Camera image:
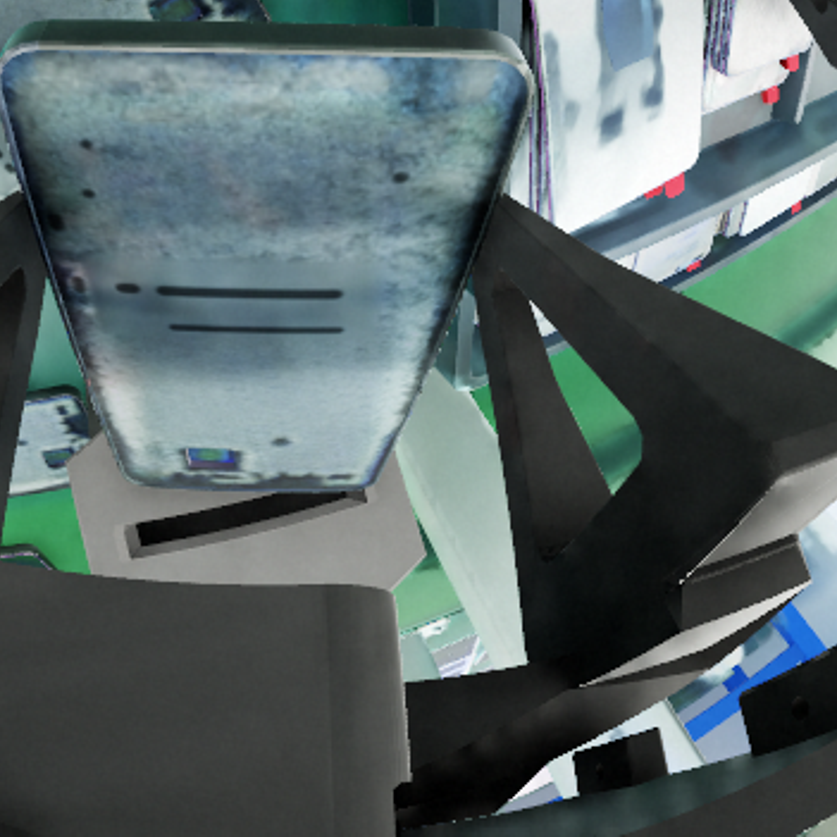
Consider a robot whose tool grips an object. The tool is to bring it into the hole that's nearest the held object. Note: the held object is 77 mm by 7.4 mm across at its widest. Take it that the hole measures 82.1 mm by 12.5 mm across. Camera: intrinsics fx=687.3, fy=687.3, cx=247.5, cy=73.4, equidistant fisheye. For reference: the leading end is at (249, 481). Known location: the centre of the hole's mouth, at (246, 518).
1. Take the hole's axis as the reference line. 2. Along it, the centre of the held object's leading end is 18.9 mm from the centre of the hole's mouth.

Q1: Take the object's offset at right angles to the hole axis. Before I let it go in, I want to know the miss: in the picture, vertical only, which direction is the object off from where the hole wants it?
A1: Up
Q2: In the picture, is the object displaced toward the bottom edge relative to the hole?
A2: No
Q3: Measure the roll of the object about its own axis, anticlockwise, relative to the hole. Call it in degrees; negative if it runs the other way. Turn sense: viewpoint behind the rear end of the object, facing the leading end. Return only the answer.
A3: -16
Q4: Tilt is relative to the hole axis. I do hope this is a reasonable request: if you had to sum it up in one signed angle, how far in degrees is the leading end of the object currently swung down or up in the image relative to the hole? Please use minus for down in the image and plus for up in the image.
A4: -22°
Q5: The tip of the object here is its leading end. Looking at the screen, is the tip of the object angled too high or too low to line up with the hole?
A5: Too low
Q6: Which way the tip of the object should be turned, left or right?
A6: It should be turned to the left.
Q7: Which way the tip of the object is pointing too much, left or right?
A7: It points too much to the right.
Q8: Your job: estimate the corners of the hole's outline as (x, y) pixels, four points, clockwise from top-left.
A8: (122, 525), (358, 469), (368, 502), (130, 559)
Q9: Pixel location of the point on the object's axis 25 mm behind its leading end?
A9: (251, 453)
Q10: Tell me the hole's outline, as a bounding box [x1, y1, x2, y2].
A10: [122, 469, 368, 559]
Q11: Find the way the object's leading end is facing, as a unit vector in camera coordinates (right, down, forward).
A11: [-0.01, 0.81, 0.59]
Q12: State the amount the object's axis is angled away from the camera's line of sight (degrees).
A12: 20°
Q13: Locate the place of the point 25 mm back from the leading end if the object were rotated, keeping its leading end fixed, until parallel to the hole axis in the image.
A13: (254, 484)
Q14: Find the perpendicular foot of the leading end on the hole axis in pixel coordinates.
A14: (249, 523)
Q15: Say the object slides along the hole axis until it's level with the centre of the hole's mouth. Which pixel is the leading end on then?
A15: (246, 480)
